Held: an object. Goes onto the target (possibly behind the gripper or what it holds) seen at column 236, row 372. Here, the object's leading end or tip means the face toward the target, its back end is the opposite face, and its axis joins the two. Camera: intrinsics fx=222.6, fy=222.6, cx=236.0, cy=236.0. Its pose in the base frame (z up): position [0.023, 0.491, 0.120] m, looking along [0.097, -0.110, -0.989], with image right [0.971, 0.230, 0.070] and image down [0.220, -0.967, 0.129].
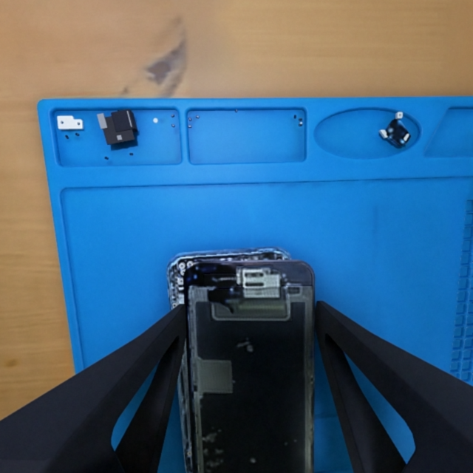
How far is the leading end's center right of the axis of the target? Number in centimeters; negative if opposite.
0.60
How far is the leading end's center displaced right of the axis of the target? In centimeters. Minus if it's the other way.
0.60
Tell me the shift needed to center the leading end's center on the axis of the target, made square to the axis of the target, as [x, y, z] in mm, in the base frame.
[-7.0, 1.8, 0.0]
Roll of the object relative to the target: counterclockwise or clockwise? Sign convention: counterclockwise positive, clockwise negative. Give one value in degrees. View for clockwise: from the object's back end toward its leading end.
-1
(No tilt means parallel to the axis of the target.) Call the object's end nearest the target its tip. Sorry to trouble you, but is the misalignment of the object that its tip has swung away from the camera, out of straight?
Yes
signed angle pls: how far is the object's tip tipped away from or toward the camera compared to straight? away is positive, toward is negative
+2°
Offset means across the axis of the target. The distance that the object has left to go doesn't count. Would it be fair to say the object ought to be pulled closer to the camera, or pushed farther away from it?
pulled
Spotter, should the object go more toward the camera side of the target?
Yes
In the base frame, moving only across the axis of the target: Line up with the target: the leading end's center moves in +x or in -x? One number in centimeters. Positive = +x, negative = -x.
-0.70
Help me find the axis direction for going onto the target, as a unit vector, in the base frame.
[0.00, 0.00, -1.00]
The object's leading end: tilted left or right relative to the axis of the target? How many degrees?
Right, 8°
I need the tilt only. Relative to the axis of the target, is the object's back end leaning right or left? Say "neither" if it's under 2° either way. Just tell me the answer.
Left
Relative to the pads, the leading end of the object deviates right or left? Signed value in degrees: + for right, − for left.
2
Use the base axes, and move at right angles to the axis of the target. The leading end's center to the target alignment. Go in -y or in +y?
+y
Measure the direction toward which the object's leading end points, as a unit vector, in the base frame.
[0.14, 0.01, -0.99]
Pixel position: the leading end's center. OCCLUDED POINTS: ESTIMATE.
(250, 388)
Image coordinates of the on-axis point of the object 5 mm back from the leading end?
(249, 395)
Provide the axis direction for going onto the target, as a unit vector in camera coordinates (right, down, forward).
[-0.07, -0.13, 0.99]
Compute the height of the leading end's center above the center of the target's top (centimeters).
0.76 cm
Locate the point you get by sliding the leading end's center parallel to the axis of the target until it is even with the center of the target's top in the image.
(248, 377)
